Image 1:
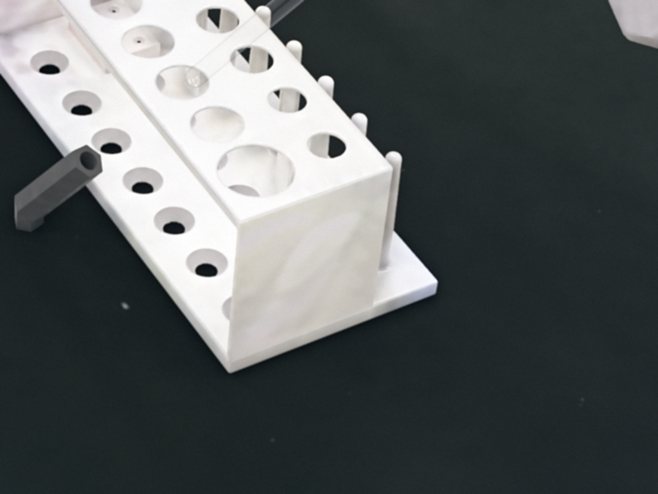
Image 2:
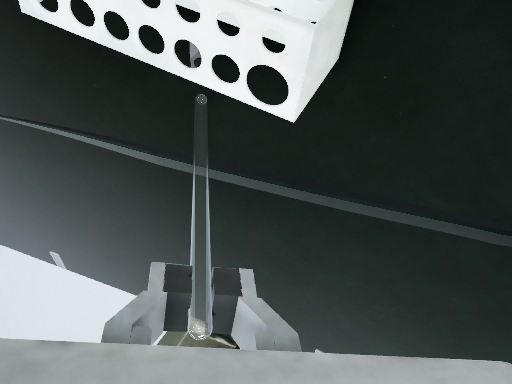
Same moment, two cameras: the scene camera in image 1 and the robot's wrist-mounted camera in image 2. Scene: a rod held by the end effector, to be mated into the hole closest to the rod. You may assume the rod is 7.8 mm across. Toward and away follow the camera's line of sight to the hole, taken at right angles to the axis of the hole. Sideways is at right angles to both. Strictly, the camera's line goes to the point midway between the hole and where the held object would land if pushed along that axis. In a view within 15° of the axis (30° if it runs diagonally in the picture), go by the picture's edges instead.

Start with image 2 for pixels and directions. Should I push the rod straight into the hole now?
Yes. It's lined up and straight, so slide it straight in.

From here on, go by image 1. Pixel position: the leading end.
(190, 81)

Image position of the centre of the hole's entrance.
(88, 160)

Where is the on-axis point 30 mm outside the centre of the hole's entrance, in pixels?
(127, 130)

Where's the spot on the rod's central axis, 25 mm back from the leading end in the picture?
(225, 52)

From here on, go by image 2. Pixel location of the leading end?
(200, 98)

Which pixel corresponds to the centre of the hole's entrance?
(199, 62)

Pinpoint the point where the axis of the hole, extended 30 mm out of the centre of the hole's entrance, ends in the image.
(200, 75)

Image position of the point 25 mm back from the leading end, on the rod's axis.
(200, 113)

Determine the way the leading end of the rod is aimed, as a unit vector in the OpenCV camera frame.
[-0.09, -0.53, 0.84]

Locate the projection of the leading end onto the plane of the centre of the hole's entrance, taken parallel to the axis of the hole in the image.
(198, 62)

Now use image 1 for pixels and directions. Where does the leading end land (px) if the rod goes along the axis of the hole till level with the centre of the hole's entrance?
(88, 159)
